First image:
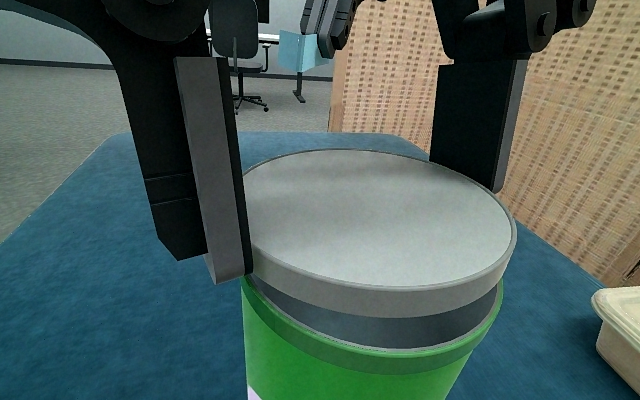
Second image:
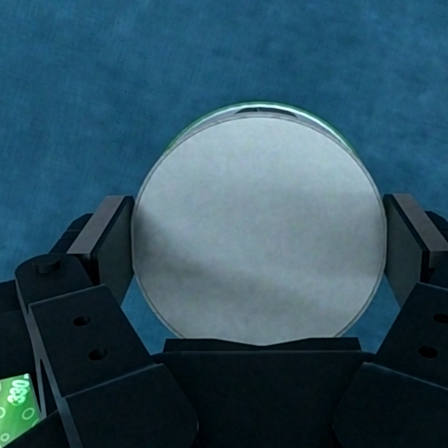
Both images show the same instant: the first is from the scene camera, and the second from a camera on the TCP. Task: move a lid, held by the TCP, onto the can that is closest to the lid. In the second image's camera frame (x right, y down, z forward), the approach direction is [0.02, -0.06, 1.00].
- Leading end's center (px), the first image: (361, 213)
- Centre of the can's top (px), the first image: (366, 236)
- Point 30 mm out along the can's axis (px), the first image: (389, 127)
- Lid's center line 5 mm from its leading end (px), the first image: (363, 197)
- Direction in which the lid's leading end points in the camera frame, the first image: [-0.04, 0.88, 0.47]
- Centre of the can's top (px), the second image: (259, 218)
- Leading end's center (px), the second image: (258, 235)
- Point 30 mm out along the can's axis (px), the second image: (257, 245)
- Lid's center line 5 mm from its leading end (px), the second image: (258, 240)
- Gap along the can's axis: 5.1 mm
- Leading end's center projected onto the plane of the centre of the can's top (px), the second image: (259, 231)
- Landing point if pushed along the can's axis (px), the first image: (358, 228)
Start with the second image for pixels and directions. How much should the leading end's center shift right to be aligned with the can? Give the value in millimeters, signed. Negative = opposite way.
0.2
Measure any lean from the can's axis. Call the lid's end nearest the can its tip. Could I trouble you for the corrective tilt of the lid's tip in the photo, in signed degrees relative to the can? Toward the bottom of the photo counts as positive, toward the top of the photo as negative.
+4°
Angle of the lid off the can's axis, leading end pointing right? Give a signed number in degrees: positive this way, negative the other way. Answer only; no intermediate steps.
-1
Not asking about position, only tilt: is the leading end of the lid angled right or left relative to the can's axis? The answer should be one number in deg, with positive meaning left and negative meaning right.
1
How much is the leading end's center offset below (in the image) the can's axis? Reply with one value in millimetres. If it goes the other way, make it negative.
3.7
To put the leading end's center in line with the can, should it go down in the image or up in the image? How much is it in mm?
Up, 3.7 mm
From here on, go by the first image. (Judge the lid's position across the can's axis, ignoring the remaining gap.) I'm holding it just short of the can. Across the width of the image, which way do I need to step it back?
To the right.
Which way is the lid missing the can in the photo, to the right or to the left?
It's missing it to the left.
